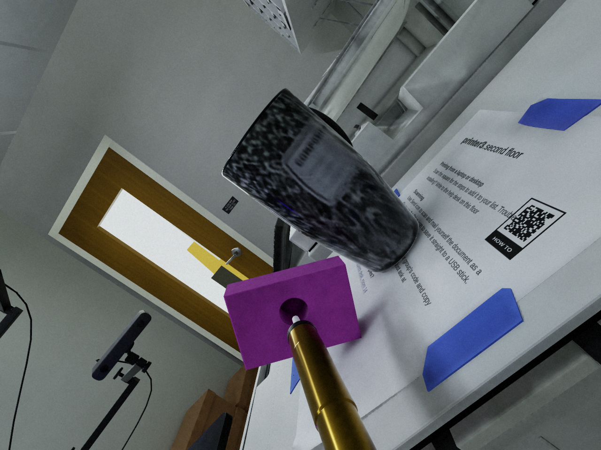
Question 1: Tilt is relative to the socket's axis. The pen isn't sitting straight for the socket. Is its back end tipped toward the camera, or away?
Away
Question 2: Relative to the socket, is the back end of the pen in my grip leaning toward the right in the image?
Yes
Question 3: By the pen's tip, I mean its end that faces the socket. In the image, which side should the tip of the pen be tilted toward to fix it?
Right
